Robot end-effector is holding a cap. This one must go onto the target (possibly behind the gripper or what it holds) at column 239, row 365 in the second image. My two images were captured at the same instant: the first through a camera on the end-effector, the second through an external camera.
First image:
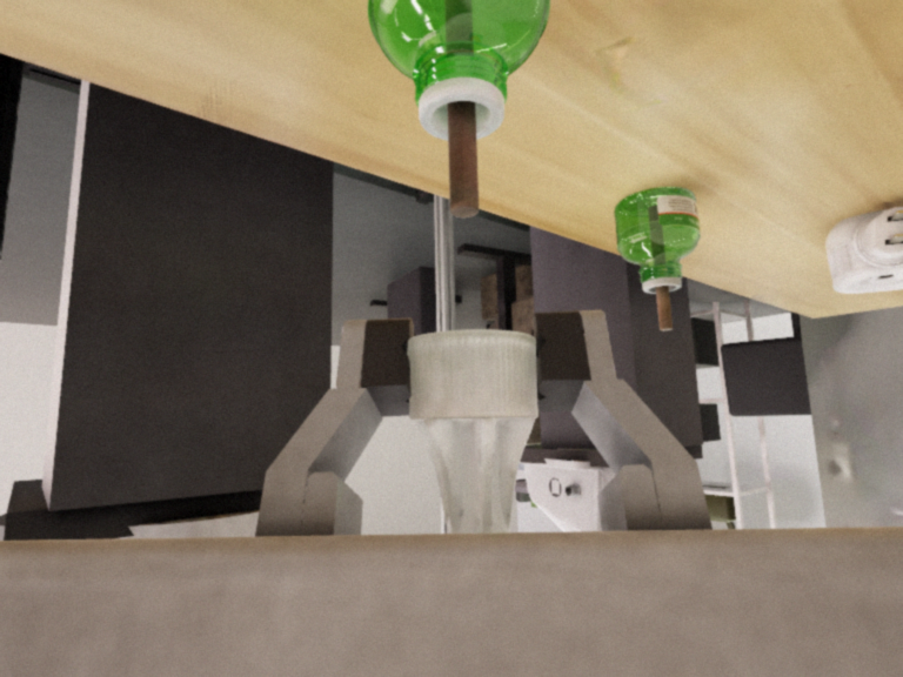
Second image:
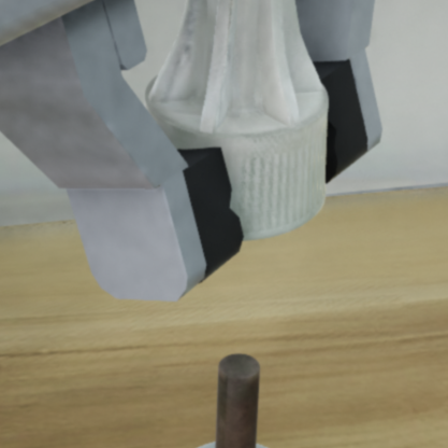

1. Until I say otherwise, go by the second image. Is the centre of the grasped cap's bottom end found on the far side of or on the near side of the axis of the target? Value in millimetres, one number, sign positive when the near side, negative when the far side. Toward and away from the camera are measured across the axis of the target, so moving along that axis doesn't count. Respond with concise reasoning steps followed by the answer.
The second image: leading end at [232, 193], target at [239, 365]
The first image: leading end at [470, 340], target at [464, 212]
Let g be the gap along the axis, d the offset away from the second image's camera, and s the offset to the right in the second image
s ≈ -2.3 mm
In the second image it looks 26.2 mm out along the axis: 0.8 g + 0.6 d = 26.2
In the first image it looks 27.6 mm out along the axis: 0.92 g - 0.22 d + 0.32 s = 27.6
Solving: g = 31.3 mm, d = 2.0 mm
=> -2.0

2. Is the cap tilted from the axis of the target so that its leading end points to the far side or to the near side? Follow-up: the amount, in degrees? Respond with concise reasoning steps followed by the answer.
Leading end at [232, 193]
30 mm back along its center line: [239, 15]
If it were straight, that would be at [240, 16]
The difference has a component of 0.7 px to the far side
At about 2.81 px/mm, that's 0.7 / 2.81 = 0.2 mm
Its back end leans asin(0.2 / 30) = 0° that way
=> 0°

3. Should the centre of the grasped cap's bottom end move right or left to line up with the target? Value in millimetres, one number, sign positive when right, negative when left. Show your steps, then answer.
Leading end at [232, 193], target at [239, 365]
Gap along the axis ≈ 31.2 mm
Pushed straight on, it lands at [225, 356]
Its miss has a component of 13.8 px left
Scale that way ≈ 6.09 px/mm
Offset = 13.8 / 6.09 = 2.3 mm
=> 2.3
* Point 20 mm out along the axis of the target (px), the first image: [467, 294]
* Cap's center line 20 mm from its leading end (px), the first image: [474, 432]
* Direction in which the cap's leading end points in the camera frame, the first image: [-0.03, -0.99, 0.17]
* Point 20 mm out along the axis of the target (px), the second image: [244, 262]
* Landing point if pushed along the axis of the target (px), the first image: [466, 207]

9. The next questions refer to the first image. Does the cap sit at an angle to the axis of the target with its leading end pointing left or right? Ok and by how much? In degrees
0°
